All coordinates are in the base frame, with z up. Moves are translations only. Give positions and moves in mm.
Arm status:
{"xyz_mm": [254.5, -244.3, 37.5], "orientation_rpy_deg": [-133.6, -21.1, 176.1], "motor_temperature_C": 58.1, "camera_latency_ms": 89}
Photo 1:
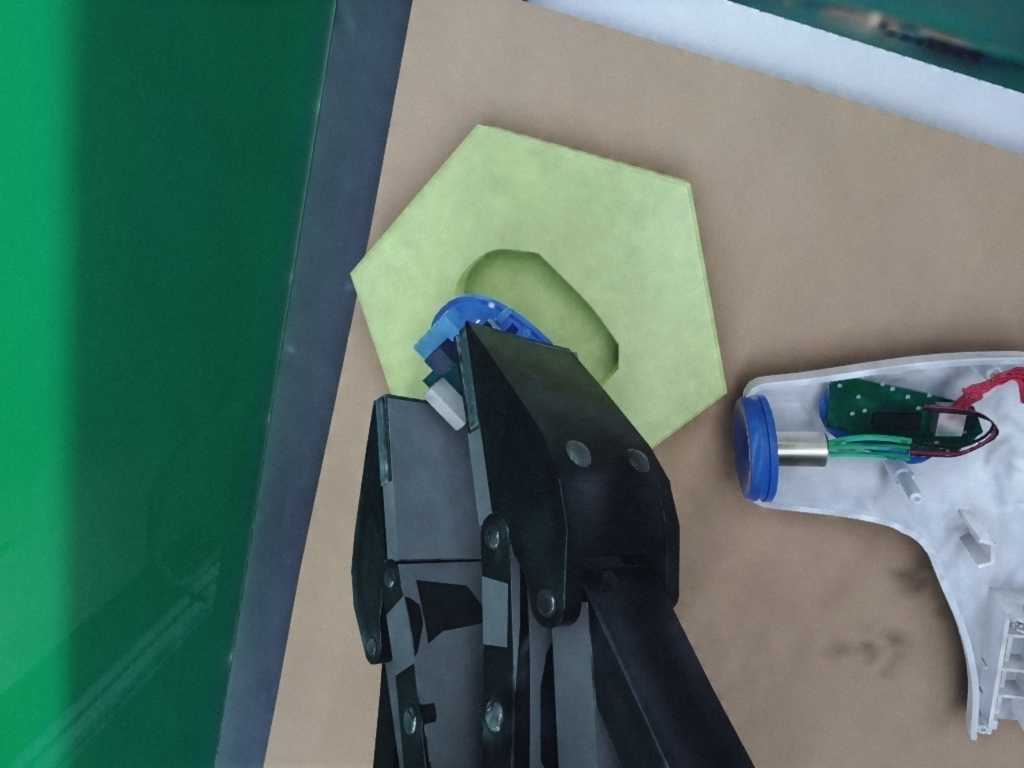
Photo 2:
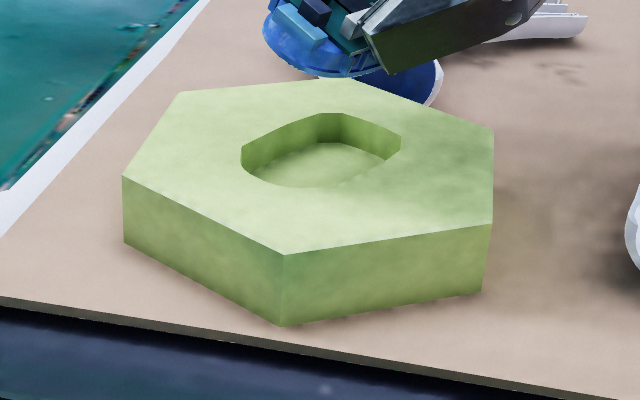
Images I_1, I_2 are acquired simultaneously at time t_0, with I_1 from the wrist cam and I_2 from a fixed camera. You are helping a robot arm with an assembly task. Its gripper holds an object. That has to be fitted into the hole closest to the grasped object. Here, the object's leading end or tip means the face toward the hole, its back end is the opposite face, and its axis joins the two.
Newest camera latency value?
89 ms
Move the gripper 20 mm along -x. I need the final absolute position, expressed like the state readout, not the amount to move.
[234.5, -244.3, 37.5]
